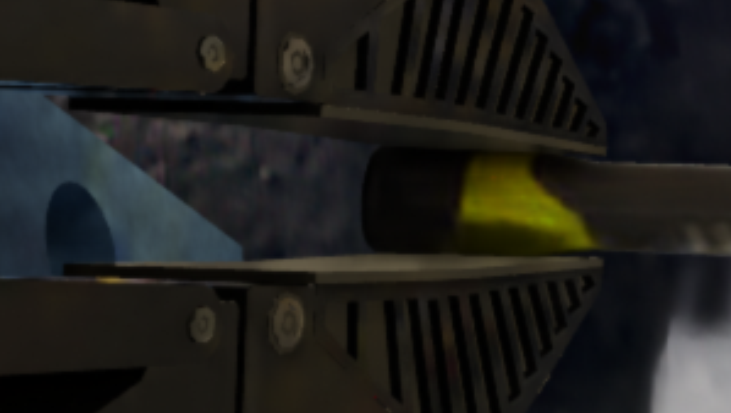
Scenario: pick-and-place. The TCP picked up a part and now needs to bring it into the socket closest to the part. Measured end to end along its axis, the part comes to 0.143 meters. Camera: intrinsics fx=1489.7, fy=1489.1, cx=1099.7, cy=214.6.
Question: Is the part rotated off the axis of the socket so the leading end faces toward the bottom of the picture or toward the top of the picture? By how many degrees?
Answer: up, 12 degrees
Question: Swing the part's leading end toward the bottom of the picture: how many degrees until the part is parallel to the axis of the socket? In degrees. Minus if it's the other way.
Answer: 12
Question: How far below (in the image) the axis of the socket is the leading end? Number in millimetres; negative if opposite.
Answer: 0
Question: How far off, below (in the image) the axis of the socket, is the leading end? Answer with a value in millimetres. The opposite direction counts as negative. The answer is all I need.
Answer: 0
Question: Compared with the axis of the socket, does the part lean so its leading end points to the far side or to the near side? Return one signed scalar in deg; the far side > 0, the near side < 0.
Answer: 1
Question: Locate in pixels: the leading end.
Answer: (377, 198)
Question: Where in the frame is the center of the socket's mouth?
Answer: (80, 249)
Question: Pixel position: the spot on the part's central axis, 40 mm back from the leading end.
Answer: (687, 211)
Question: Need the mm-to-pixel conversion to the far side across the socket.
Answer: 3.9
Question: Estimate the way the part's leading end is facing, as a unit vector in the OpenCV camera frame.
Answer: [-0.99, -0.04, -0.16]
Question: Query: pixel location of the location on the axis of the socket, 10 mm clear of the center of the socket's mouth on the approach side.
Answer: (164, 235)
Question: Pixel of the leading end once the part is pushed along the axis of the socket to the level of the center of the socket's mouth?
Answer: (79, 245)
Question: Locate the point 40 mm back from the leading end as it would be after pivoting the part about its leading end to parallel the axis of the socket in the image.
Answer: (684, 150)
